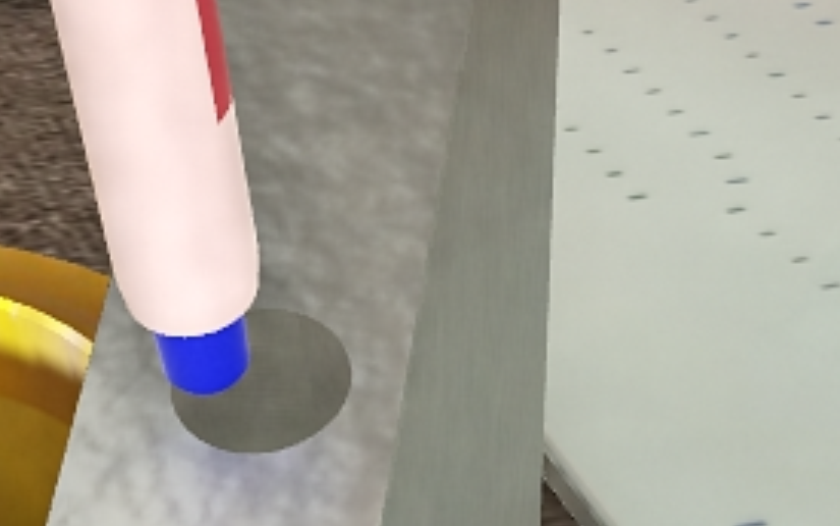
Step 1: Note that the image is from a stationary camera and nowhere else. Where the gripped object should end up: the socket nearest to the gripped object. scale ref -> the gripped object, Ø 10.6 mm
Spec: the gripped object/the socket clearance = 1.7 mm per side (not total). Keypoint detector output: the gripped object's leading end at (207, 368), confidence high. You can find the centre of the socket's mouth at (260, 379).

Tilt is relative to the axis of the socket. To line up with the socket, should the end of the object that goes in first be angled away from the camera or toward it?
away
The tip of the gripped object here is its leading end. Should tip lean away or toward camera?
away
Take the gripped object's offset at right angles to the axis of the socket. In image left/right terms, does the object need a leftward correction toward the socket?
No
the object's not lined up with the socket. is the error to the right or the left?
to the left
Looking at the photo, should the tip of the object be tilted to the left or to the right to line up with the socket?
To the right.
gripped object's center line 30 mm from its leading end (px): (146, 61)
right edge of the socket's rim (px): (350, 359)
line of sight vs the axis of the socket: 39°
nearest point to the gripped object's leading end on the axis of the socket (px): (255, 357)
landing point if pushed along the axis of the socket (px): (213, 390)
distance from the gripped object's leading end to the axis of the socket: 4 mm
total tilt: 5°
